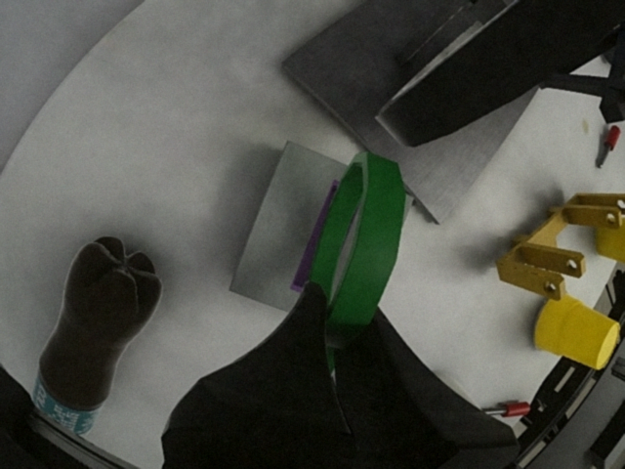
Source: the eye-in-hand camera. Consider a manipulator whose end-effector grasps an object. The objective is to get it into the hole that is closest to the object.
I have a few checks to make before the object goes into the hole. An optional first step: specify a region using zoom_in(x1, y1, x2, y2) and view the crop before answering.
zoom_in(190, 80, 430, 320)
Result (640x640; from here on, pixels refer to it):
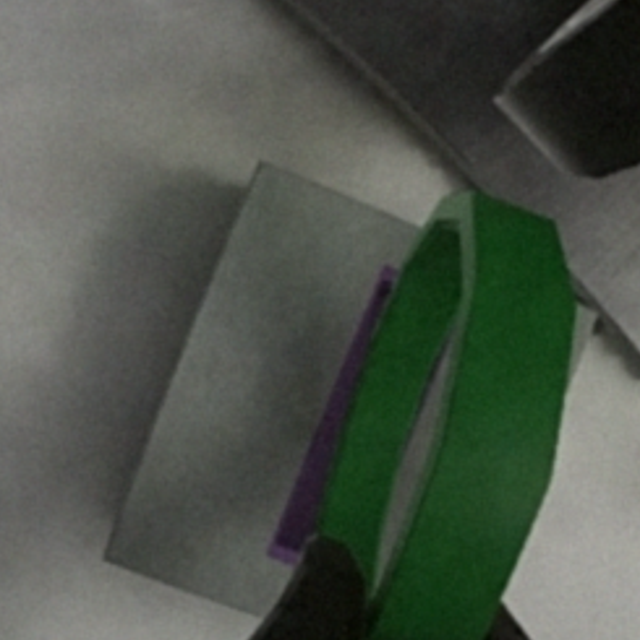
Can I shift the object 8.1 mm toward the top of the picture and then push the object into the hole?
No. That move goes the wrong way. Swing the object's back end 5.1° right and 7.7° toward the top of the picture, pivoting on its leading end. Twist it 5.1° clockwise, as seen from its back end. Shift the object 8.1 mm toward the bottom of the picture. Then guide it straight in.
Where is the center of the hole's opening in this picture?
(366, 427)
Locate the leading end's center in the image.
(384, 394)
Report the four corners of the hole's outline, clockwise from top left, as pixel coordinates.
(382, 278), (457, 311), (350, 571), (274, 544)
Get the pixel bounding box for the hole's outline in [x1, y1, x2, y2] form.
[274, 278, 457, 571]
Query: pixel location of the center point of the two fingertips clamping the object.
(371, 625)
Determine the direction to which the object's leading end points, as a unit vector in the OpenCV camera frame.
[-0.04, -0.24, 0.97]
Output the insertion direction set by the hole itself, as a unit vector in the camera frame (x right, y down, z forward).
[-0.13, -0.10, 0.99]
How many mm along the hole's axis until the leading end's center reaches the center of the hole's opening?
Can't tell exactly when looking along the axis: probably 5 to 22 mm. A look from the side would settle it.
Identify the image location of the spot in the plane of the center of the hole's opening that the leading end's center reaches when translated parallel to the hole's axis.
(370, 389)
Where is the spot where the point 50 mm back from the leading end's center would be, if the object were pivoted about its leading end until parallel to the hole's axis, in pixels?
(463, 427)
